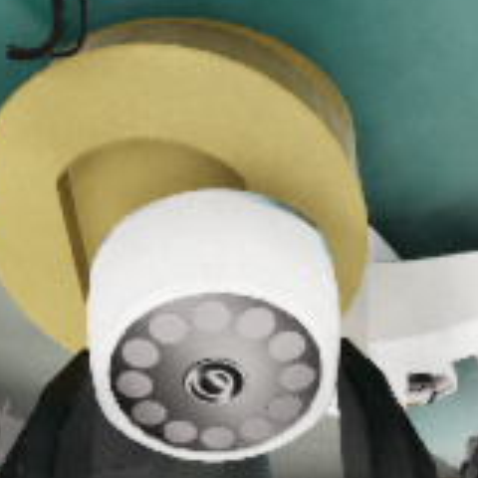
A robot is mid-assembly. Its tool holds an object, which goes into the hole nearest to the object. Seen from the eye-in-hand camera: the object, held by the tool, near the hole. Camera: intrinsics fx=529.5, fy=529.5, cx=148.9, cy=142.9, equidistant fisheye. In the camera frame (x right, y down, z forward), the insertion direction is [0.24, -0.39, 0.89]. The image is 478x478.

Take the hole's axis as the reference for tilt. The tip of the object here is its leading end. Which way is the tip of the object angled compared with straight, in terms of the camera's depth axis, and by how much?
Away from the camera, 11°

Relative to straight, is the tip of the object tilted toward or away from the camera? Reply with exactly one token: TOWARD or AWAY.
AWAY

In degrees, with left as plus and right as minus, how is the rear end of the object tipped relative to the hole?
-6°

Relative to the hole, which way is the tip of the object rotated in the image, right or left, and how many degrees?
Left, 6 degrees

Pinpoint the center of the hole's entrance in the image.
(156, 251)

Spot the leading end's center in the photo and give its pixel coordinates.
(215, 319)

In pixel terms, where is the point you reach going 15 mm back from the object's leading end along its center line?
(215, 349)

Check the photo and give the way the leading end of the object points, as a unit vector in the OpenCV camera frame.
[0.11, -0.25, 0.96]

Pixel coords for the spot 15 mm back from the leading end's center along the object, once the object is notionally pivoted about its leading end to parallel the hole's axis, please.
(207, 355)

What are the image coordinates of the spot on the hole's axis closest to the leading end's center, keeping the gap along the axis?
(134, 301)

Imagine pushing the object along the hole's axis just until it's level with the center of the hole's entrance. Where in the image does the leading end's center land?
(226, 265)
